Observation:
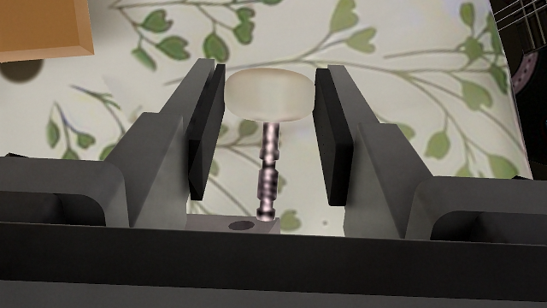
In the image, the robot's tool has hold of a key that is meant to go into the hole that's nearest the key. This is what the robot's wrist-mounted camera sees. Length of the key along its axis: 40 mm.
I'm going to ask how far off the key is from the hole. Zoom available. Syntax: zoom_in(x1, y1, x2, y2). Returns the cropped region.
zoom_in(150, 70, 340, 260)
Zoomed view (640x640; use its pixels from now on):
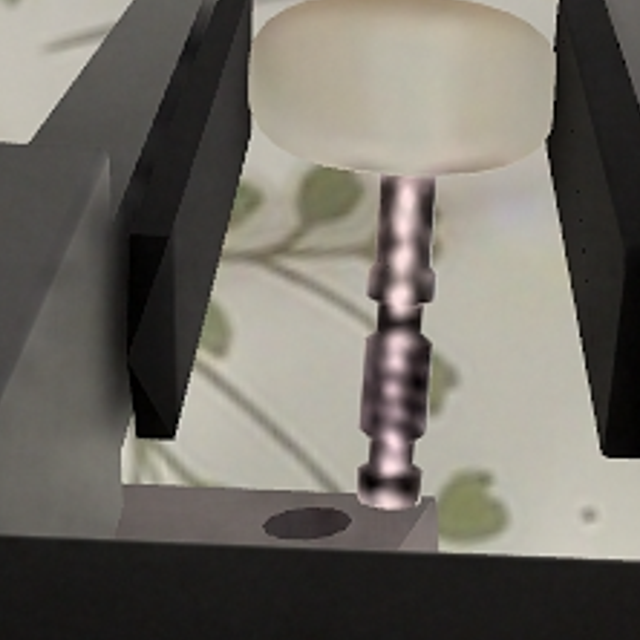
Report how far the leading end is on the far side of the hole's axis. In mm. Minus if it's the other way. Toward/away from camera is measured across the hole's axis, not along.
-6
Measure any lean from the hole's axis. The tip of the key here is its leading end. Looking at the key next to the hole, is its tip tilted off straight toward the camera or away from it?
Its tip is tilted off toward the camera.
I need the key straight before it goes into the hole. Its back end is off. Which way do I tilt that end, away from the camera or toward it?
Toward the camera.
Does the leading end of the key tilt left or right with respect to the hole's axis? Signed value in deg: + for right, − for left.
-6
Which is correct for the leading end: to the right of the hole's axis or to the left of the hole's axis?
Right
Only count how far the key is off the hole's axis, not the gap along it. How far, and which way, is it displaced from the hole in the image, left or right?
7 mm right
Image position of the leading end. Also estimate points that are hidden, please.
(388, 499)
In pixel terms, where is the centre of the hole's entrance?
(307, 523)
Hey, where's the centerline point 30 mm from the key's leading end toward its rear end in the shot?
(409, 120)
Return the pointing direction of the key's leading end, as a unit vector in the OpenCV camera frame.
[-0.05, 0.99, 0.16]
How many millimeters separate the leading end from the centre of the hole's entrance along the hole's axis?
4 mm
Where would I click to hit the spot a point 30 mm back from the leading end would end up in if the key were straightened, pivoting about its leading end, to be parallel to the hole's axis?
(366, 122)
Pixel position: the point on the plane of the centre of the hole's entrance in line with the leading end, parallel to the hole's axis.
(391, 543)
